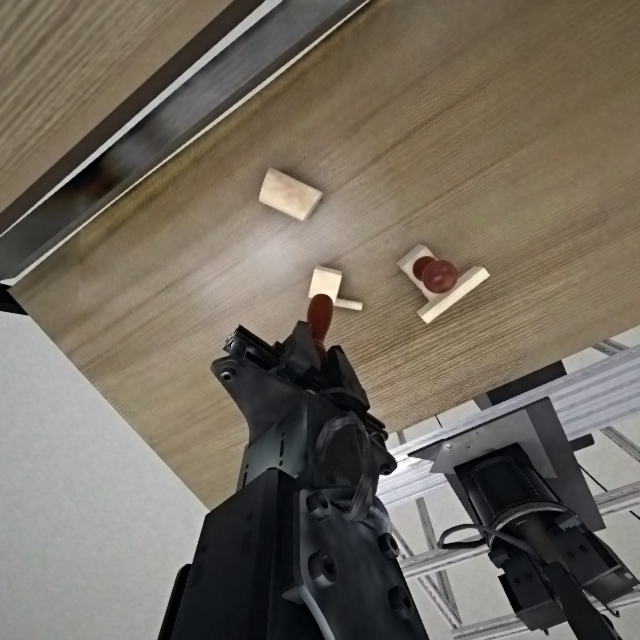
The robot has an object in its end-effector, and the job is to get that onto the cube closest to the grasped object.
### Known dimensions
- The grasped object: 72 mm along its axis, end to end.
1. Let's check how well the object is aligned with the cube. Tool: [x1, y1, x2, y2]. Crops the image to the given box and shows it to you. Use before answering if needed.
[270, 220, 400, 350]
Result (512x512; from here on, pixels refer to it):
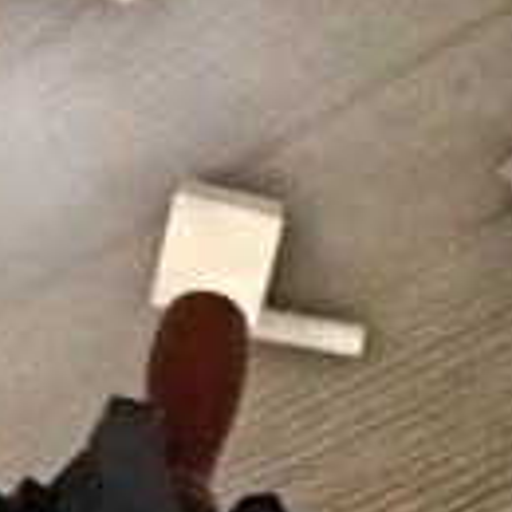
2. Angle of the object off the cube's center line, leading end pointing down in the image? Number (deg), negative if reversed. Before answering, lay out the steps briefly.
Leading end at (205, 326)
50 mm back along its center line: (177, 485)
If it were straight, that would be at (188, 412)
The difference has a component of 77.3 px down in the image
At about 5.89 px/mm, that's 77.3 / 5.89 = 13.1 mm
Its back end leans asin(13.1 / 50) = 15° that way, so its leading end points up in the image
So: -15
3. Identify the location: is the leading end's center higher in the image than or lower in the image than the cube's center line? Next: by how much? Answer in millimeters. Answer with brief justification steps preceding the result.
Leading end at (205, 326), cube at (215, 263)
Gap along the axis ≈ 75.5 mm
Pushed straight on, it lands at (219, 247)
Its miss has a component of 16.2 px up in the image
Scale that way ≈ 3.82 px/mm
Offset = 16.2 / 3.82 = 4.2 mm
So: higher, 4.2 mm
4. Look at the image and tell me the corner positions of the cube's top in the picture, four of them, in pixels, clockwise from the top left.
(174, 193), (284, 219), (256, 330), (149, 305)
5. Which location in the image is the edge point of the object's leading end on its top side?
(204, 287)
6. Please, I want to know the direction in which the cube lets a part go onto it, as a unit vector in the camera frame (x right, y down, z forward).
[0.06, -0.32, 0.94]
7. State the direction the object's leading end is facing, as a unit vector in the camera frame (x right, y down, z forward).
[0.10, -0.56, 0.82]
